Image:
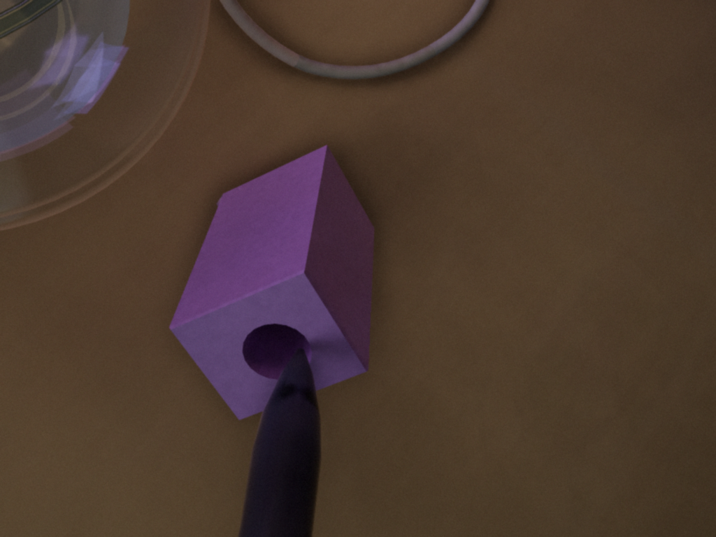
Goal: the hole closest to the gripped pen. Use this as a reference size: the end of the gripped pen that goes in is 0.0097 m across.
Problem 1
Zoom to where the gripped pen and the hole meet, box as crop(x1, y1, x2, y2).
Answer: crop(150, 220, 430, 500)
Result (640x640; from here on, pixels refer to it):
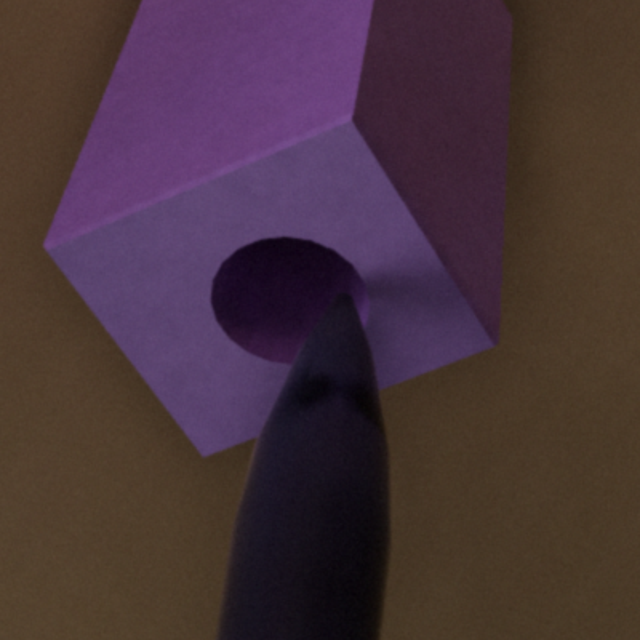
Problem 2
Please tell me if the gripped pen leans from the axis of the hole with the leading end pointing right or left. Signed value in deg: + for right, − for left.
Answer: -1
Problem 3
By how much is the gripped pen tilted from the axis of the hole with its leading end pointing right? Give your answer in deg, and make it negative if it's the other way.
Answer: -1
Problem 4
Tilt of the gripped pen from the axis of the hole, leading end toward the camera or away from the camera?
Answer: Toward
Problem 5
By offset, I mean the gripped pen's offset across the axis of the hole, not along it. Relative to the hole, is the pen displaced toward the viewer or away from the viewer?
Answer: Toward the viewer
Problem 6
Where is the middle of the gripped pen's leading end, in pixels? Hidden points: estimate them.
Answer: (343, 300)
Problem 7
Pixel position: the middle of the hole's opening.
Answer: (290, 302)
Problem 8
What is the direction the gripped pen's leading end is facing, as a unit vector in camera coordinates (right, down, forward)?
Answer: [0.03, -0.56, 0.83]
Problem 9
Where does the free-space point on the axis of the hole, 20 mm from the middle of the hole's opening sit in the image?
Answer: (251, 495)
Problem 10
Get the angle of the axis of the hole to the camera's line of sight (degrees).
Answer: 38
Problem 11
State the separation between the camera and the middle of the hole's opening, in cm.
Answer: 13.6 cm
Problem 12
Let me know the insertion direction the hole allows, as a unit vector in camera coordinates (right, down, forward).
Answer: [0.04, -0.52, 0.85]
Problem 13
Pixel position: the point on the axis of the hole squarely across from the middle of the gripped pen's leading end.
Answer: (287, 316)
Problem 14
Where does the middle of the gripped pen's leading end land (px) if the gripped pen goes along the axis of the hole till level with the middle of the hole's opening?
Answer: (346, 286)
